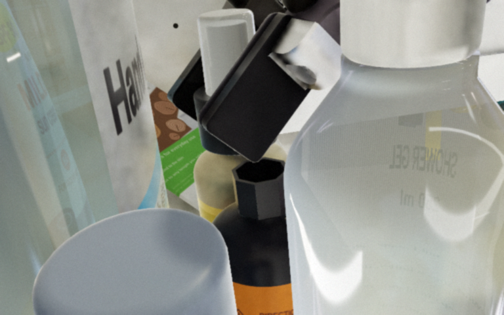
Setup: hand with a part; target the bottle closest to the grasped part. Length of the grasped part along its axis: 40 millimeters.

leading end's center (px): [239, 139]
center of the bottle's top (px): [260, 170]
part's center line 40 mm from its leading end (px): [224, 13]
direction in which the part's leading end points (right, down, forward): [0.10, 0.89, 0.44]
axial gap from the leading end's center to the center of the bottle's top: 14 mm
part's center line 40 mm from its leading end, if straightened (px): [225, 13]
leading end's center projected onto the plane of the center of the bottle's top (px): [244, 176]
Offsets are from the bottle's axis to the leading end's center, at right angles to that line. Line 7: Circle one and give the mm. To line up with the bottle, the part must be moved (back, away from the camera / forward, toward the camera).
Back, away from the camera, 4 mm
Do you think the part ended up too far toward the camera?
Yes
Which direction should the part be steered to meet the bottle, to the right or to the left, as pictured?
It should be steered to the right.
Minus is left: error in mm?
-6 mm
